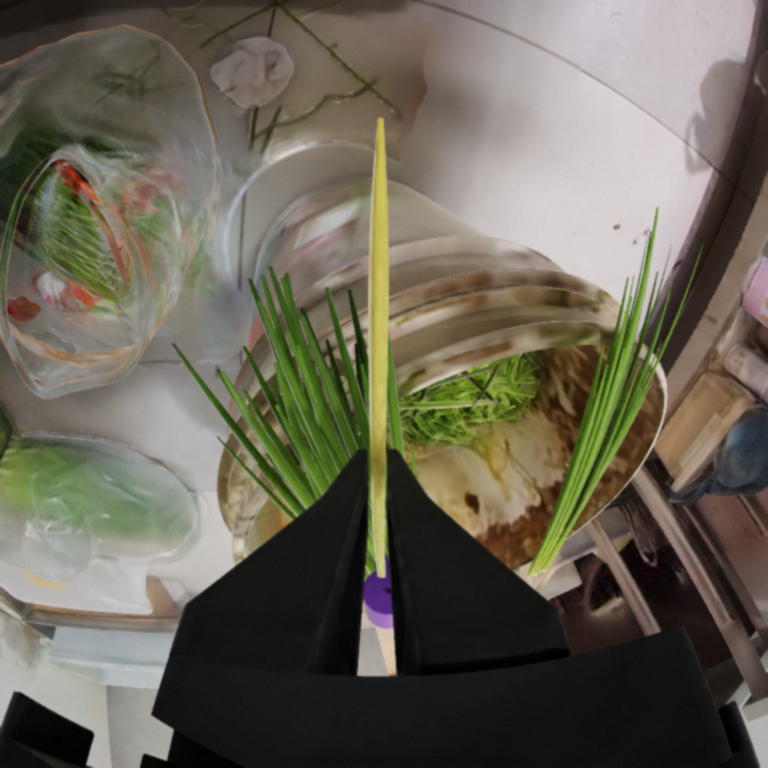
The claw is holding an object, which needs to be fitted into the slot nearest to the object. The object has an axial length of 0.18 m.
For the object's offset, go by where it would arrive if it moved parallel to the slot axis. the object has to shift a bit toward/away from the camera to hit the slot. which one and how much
toward, 5.1 mm
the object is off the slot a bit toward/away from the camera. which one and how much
away, 5.1 mm
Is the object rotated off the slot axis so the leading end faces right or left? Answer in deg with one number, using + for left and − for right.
1
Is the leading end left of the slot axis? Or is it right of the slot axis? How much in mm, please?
3.0 mm left
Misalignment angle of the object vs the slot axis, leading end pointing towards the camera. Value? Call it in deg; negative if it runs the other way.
1
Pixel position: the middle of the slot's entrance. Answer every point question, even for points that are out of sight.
[387, 590]
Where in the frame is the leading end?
[381, 577]
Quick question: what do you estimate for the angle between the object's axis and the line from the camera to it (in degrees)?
21
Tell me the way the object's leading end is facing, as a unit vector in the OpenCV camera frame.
[0.00, 0.76, 0.65]
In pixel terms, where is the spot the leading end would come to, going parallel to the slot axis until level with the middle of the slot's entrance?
[381, 581]
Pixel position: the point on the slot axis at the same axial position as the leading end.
[387, 587]
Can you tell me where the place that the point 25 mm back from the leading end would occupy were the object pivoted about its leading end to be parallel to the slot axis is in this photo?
[381, 557]
